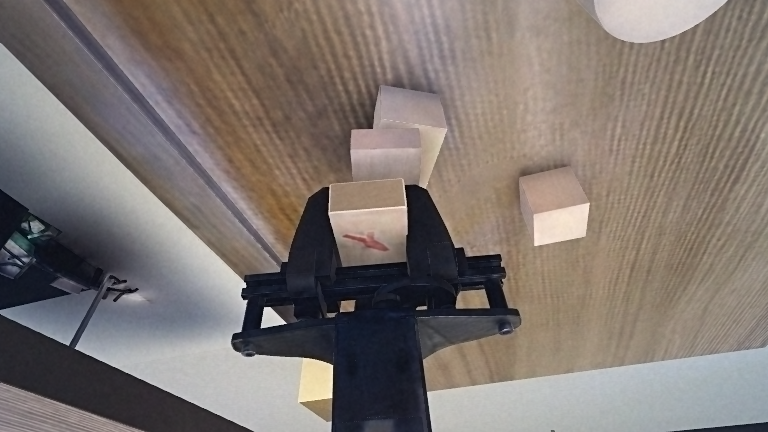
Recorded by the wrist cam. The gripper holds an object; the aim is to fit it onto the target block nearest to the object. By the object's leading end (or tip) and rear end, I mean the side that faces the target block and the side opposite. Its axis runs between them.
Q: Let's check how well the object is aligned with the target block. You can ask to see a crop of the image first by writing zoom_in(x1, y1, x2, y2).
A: zoom_in(280, 90, 480, 290)
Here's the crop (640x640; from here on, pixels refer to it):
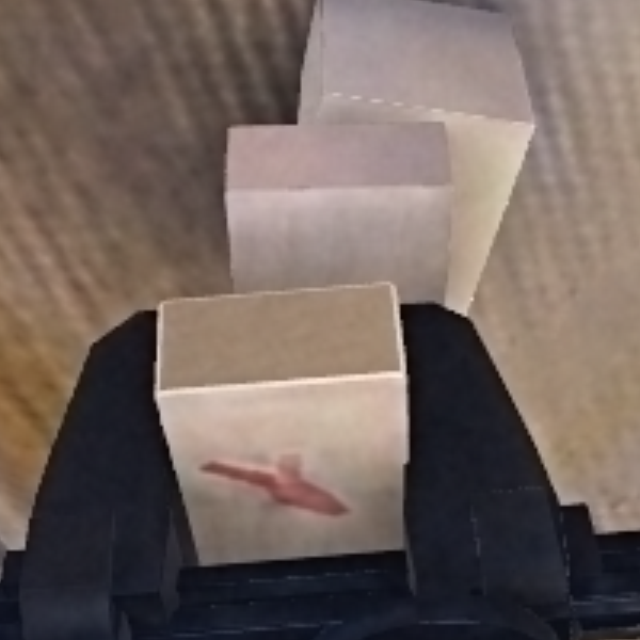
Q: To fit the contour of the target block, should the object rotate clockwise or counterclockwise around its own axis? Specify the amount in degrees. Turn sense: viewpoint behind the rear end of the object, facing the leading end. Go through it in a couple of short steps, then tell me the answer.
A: Across its leading end, its midline runs from (193, 447) to (400, 431)
Matched to the target block, that would run from (193, 444) to (400, 434)
So it's rolled about 3° counterclockwise
Final answer: 3 degrees clockwise
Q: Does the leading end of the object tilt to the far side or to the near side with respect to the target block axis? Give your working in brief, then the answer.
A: If it were straight, the object would be seen about 49° from end-on
It's seen about 53° from end-on
Its rear end leans 53 - 49 = 4° to the far side, so its leading end points to the near side
Final answer: near side
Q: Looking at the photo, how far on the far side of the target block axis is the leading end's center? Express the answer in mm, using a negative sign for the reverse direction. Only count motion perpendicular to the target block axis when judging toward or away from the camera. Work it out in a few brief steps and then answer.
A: Leading end at (297, 439), target block at (341, 357)
Gap along the axis ≈ 13.2 mm
Pushed straight on, it lands at (296, 371)
Its miss has a component of 13.8 px to the far side
Scale that way ≈ 4.85 px/mm
Offset = 13.8 / 4.85 = 2.8 mm
Final answer: 2.8
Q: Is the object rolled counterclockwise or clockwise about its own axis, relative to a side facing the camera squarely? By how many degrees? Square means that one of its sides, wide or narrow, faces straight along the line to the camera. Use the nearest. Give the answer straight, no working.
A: 3 degrees counterclockwise
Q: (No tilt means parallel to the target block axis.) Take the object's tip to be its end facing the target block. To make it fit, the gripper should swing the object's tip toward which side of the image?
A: Right
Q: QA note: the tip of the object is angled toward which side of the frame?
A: Left
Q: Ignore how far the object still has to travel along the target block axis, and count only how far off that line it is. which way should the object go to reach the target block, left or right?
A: right
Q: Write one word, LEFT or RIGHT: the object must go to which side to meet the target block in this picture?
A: RIGHT
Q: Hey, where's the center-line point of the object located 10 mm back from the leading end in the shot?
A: (299, 499)
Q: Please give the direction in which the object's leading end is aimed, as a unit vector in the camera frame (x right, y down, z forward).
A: [-0.06, -0.78, 0.62]
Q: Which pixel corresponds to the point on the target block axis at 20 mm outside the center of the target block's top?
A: (345, 463)
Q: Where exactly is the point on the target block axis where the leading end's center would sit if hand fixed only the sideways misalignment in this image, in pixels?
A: (343, 425)
